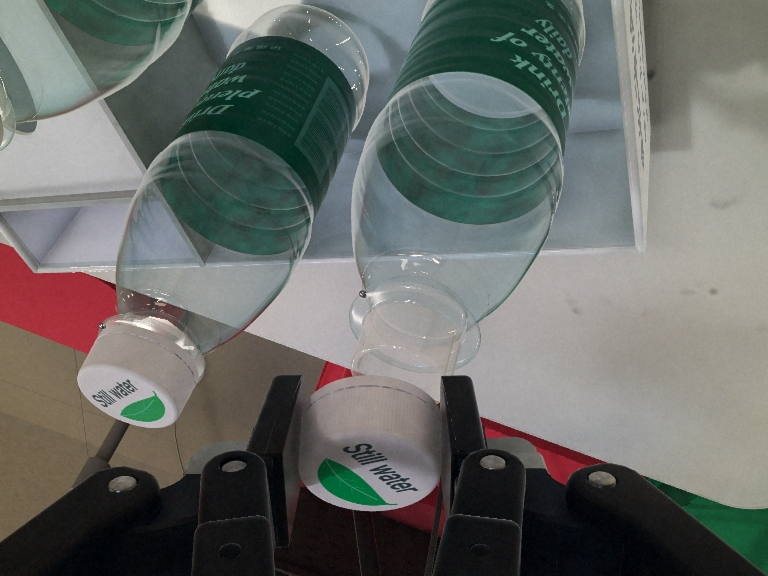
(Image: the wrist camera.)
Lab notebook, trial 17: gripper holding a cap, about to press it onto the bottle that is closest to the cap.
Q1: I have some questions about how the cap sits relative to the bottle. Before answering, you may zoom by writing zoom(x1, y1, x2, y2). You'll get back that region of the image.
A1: zoom(240, 260, 510, 530)
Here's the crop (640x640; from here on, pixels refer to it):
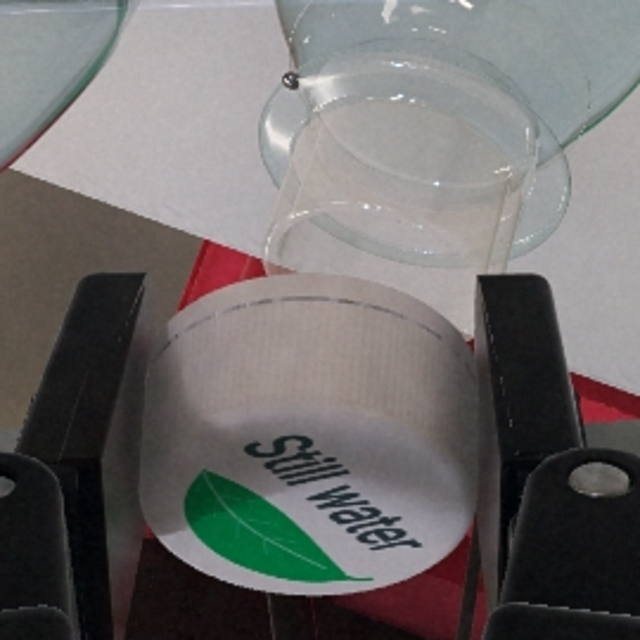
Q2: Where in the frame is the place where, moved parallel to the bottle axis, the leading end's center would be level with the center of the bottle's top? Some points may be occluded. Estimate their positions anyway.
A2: (345, 273)
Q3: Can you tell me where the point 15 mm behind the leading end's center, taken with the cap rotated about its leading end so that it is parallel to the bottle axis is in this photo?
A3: (270, 510)
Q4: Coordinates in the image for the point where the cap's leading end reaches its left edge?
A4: (147, 356)
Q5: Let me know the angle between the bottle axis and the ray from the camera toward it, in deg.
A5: 56 degrees
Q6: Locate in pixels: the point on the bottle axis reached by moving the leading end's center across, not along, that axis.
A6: (345, 387)
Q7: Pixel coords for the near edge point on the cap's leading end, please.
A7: (338, 272)
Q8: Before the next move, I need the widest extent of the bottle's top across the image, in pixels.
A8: 246 px
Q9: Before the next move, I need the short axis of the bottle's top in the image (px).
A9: 139 px
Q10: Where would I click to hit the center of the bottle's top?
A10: (377, 282)
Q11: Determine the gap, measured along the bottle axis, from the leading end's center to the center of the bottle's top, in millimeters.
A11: 13.0 mm
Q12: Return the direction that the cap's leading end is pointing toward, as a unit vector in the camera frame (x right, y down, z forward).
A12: [0.02, -0.69, 0.72]
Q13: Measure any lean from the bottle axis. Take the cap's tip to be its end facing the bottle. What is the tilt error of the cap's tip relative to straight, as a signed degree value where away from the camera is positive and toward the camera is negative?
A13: +7°
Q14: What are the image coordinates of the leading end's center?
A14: (312, 377)
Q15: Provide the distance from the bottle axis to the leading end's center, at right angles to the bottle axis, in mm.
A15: 3.5 mm
